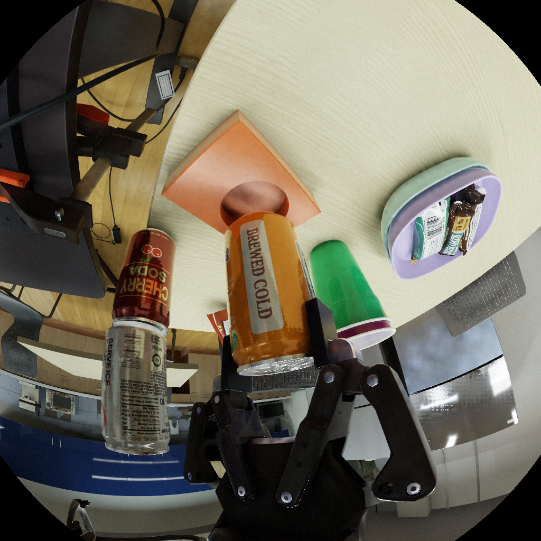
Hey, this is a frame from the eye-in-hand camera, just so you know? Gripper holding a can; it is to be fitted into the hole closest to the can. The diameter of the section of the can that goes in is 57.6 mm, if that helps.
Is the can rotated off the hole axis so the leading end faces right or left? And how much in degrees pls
1° left
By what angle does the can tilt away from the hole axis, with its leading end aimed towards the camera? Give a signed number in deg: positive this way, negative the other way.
1
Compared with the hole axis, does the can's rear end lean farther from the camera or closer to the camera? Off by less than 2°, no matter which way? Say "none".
none
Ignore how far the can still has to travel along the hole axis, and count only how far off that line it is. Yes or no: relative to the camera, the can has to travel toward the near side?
Yes
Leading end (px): (258, 231)
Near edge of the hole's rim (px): (250, 181)
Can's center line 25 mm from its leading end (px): (263, 256)
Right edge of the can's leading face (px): (287, 227)
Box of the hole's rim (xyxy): [219, 180, 289, 233]
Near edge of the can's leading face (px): (255, 210)
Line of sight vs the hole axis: 41°
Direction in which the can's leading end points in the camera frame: [-0.16, -0.84, 0.53]
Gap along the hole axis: 0.0201 m
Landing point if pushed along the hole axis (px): (256, 215)
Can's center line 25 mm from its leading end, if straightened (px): (262, 256)
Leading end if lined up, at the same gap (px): (257, 226)
